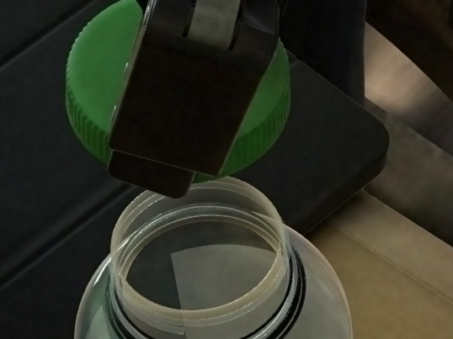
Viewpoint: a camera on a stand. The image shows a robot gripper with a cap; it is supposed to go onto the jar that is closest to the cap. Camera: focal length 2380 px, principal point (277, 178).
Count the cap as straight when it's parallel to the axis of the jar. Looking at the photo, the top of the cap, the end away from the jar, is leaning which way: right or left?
right
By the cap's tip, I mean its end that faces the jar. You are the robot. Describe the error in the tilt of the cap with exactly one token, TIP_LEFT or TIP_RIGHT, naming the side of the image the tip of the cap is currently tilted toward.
TIP_LEFT
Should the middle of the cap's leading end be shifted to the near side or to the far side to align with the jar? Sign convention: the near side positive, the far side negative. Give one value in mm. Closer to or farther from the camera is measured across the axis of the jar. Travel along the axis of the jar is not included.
21.6
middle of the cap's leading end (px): (178, 96)
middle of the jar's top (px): (197, 241)
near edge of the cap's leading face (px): (193, 183)
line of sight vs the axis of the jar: 37 deg
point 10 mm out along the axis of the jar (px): (193, 219)
